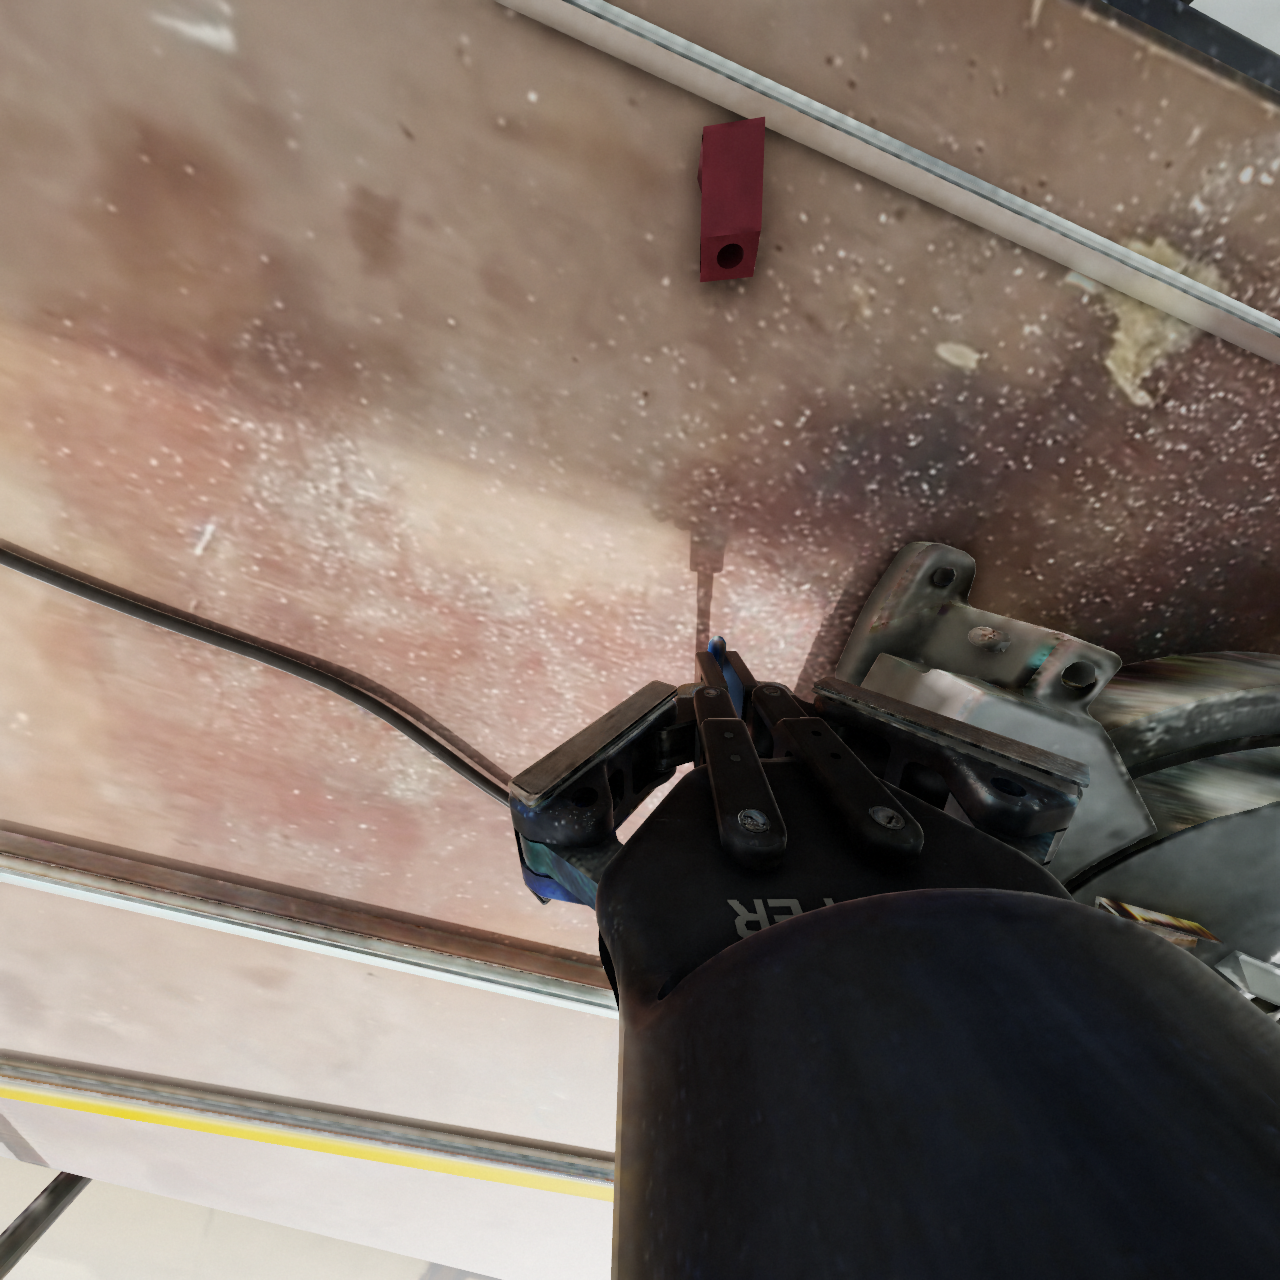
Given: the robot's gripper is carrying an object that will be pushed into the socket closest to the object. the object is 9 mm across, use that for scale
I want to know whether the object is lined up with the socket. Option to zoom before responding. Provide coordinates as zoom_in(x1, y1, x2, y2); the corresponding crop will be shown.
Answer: zoom_in(500, 80, 1160, 740)
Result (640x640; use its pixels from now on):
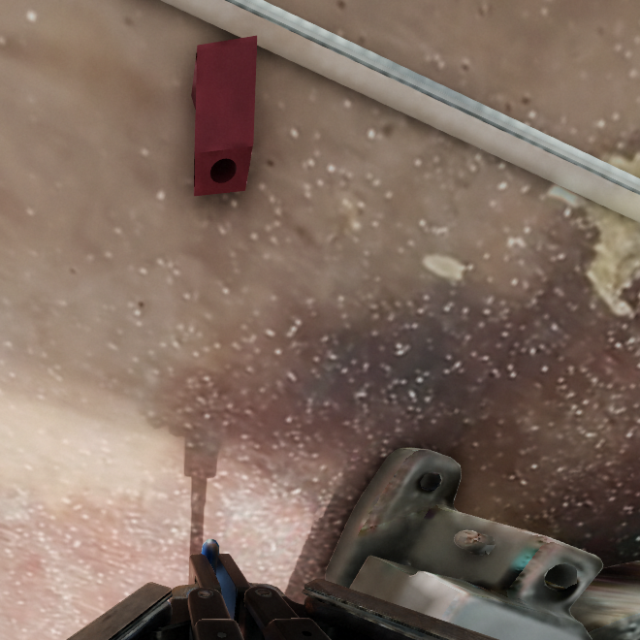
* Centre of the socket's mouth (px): (223, 171)
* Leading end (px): (211, 541)
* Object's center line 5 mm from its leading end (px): (210, 550)
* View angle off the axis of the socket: 48°
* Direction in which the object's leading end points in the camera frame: [-0.02, -0.88, -0.48]
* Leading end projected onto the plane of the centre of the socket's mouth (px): (223, 171)
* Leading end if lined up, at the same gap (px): (211, 541)
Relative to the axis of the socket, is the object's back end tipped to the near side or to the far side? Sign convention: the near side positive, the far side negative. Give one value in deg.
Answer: -25
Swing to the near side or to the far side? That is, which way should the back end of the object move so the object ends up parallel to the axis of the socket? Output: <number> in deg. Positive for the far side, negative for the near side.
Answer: -25
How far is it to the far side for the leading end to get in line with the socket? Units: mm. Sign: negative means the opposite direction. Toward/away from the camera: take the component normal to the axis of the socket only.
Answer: 0
